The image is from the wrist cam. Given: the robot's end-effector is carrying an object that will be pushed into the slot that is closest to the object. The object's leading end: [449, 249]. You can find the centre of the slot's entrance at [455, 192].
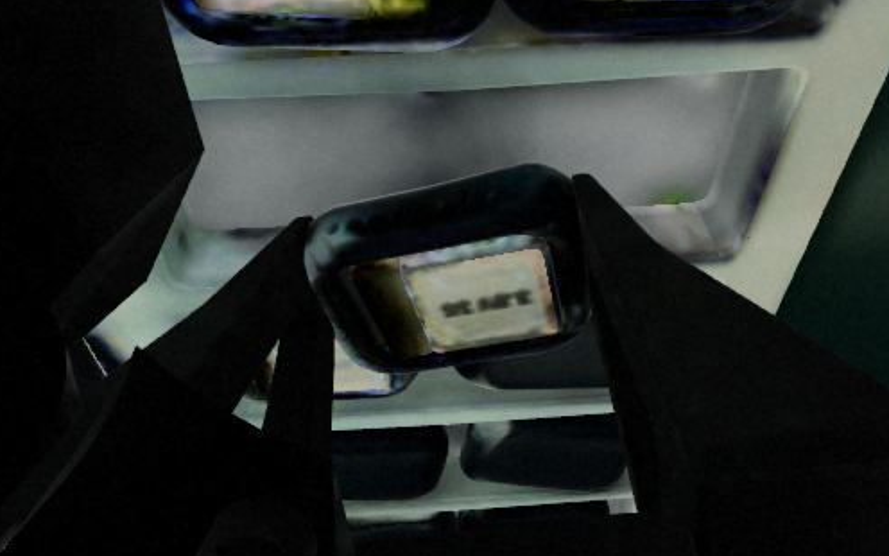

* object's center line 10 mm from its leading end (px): [451, 290]
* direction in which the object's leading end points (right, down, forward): [-0.05, -0.71, 0.71]
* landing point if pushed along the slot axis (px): [448, 221]
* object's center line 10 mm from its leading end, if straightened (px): [451, 292]
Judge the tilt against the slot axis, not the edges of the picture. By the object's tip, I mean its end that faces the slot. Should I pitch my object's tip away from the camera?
No.
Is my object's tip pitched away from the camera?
Yes.
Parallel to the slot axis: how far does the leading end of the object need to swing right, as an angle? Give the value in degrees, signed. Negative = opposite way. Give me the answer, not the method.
0
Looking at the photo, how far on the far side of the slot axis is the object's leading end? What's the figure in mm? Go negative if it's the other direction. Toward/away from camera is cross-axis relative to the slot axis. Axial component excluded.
8
